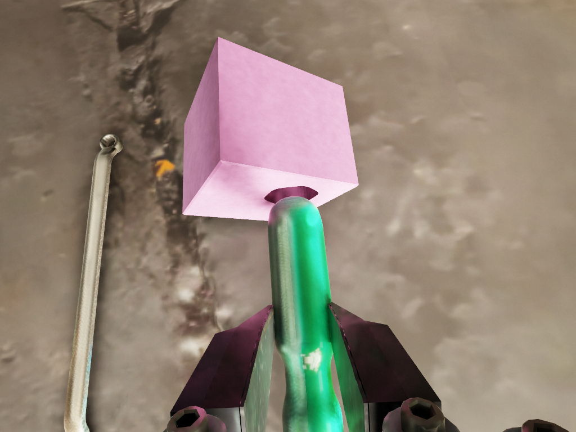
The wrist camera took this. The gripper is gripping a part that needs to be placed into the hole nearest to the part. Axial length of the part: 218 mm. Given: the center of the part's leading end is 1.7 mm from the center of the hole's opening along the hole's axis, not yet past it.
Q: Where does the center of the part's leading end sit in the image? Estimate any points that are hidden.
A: (292, 198)

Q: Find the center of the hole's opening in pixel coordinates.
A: (291, 196)

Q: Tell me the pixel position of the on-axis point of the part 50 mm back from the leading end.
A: (303, 331)

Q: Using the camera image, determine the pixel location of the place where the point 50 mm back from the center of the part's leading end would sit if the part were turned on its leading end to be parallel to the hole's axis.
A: (304, 331)

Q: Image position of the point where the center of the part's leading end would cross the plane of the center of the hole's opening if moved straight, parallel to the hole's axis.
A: (291, 194)

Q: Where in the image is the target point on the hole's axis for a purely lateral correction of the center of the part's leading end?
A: (291, 199)

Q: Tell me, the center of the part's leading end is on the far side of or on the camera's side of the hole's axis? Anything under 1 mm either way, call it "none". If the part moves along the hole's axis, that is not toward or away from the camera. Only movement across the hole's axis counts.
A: Camera's side

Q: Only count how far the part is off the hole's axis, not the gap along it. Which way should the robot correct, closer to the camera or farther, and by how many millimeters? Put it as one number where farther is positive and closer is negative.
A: +2 mm

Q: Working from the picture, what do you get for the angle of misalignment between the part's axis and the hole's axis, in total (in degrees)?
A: 1 degree

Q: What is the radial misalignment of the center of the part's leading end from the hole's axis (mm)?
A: 2 mm
